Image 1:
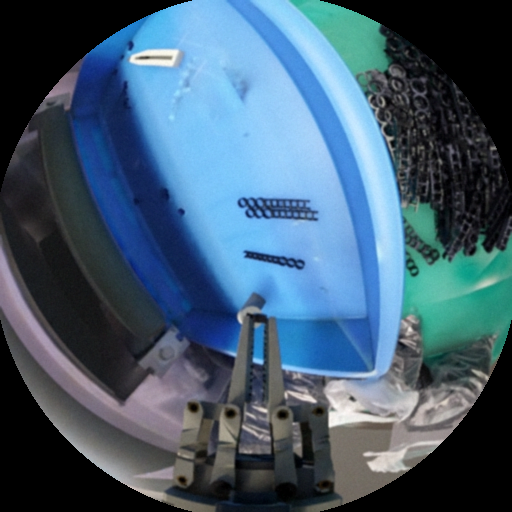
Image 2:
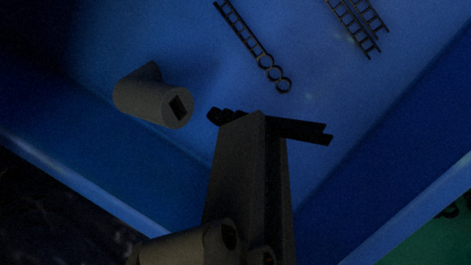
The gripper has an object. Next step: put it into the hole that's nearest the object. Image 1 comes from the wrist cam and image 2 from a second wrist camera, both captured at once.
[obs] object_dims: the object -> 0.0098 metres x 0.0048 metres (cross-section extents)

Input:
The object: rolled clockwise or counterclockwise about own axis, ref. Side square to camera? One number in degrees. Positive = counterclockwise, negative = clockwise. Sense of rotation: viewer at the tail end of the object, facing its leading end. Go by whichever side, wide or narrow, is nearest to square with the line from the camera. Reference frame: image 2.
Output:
-33
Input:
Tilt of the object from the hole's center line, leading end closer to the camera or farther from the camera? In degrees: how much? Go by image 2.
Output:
Farther, 9 degrees
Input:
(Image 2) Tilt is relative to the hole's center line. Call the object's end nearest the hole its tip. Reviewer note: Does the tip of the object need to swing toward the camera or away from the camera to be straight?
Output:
The tip needs to swing 9° toward the camera.
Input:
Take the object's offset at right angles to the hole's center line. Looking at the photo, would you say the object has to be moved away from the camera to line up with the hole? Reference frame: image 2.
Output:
No
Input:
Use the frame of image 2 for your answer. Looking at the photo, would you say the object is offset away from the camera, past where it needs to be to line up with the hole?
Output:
Yes
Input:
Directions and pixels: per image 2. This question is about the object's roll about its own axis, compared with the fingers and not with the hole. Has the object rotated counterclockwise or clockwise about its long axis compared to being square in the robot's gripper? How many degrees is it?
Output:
Clockwise, 5 degrees
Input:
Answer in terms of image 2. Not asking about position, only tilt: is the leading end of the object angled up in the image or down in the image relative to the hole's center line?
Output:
Down
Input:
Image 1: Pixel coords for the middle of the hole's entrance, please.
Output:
(252, 317)
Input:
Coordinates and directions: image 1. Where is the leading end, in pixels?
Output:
(259, 315)
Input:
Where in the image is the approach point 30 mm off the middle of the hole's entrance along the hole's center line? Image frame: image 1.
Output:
(257, 318)
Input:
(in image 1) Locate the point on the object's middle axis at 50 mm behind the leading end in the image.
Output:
(259, 317)
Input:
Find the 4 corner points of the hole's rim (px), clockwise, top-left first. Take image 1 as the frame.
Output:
(247, 312), (258, 315), (256, 321), (245, 318)
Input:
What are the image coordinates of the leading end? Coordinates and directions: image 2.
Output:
(211, 115)
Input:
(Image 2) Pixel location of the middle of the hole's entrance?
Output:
(178, 108)
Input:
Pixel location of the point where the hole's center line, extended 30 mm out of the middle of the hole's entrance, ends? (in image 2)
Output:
(219, 119)
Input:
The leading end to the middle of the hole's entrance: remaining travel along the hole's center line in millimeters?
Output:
20.2 mm
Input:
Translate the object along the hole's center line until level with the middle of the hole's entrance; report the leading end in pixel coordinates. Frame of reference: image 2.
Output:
(184, 108)
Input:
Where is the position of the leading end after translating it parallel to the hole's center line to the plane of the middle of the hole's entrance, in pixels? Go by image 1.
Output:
(255, 315)
